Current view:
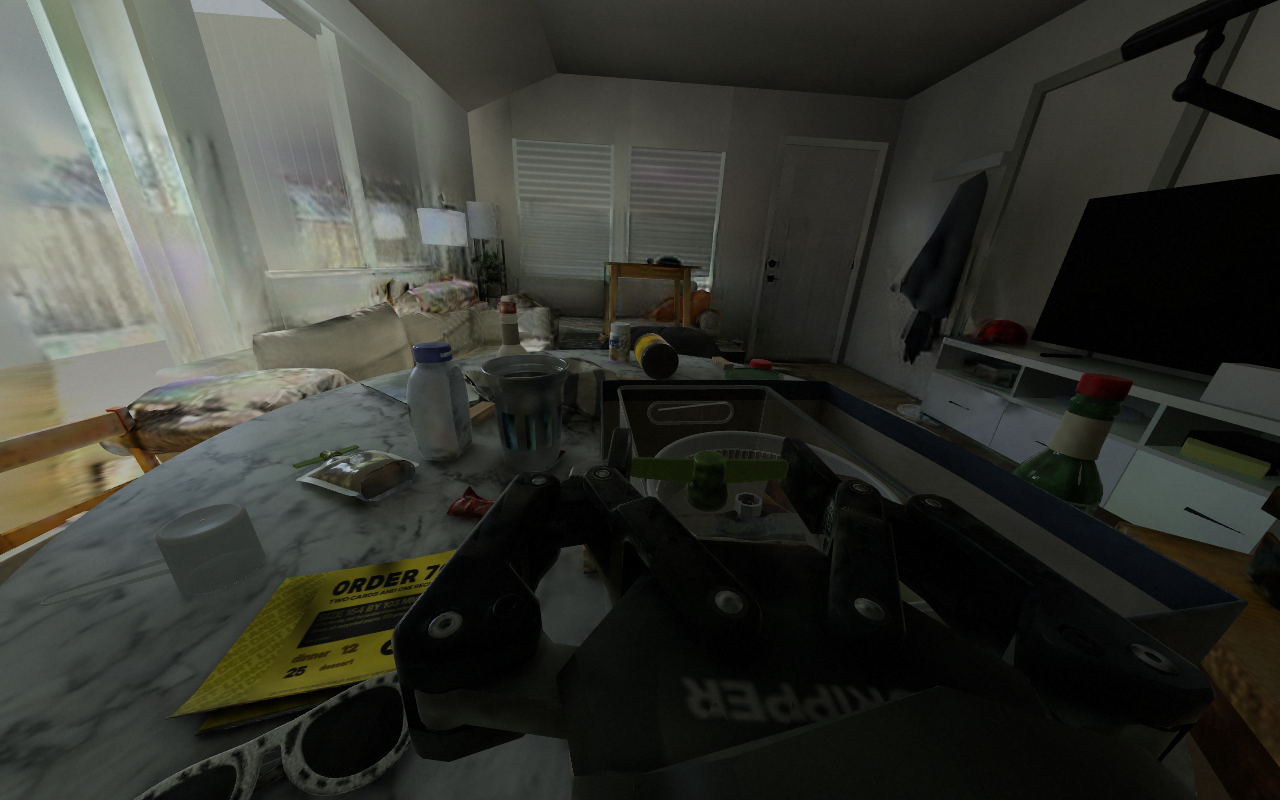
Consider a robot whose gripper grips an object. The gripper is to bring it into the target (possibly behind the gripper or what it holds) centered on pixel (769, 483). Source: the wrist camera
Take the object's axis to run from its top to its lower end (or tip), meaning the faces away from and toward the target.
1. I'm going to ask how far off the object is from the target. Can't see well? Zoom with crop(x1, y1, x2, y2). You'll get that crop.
crop(450, 130, 1120, 800)
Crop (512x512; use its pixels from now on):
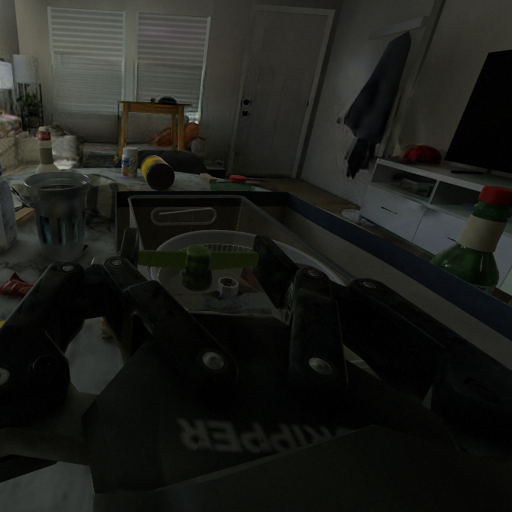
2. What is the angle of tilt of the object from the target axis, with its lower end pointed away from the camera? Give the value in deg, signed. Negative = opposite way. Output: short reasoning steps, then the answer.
Lower end at [195, 283]
20 mm back along its center line: [198, 253]
If it were straight, that would be at [199, 252]
The difference has a component of 0.5 px towards the camera
At about 0.91 px/mm, that's 0.5 / 0.91 = 0.5 mm
Its top leans asin(0.5 / 20) = 1° that way, so its lower end points away from the camera
Answer: +1
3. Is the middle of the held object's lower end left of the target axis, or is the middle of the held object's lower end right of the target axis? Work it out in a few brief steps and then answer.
Lower end at [195, 283], target at [243, 269]
Gap along the axis ≈ 0.2 mm
Pushed straight in, it lands at [195, 284]
Its miss has a component of 45.7 px left
Scale that way ≈ 1.77 px/mm
Offset = 45.7 / 1.77 = 25.8 mm
Answer: left
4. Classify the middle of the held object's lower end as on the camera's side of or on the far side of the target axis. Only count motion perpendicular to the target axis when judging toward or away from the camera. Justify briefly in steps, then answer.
Lower end at [195, 283], target at [243, 269]
Gap along the axis ≈ 0.2 mm
Pushed straight in, it lands at [195, 284]
Its miss has a component of 24.3 px towards the camera
Scale that way ≈ 0.93 px/mm
Offset = 24.3 / 0.93 = 26.1 mm
Answer: camera's side
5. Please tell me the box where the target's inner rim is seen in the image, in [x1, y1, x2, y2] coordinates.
[155, 231, 348, 340]
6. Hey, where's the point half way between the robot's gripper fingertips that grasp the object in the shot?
[193, 241]
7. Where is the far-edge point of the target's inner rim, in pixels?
[245, 233]
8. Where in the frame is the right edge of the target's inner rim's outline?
[346, 291]
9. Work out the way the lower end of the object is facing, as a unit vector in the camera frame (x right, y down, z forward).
[-0.02, 0.93, 0.37]
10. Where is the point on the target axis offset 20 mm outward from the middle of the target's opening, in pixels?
[249, 241]
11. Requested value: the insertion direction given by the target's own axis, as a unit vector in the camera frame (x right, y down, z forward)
[-0.04, 0.93, 0.35]
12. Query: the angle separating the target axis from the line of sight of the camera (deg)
60 deg
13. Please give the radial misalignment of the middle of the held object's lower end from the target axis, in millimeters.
36.9 mm
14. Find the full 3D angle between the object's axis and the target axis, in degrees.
2 deg
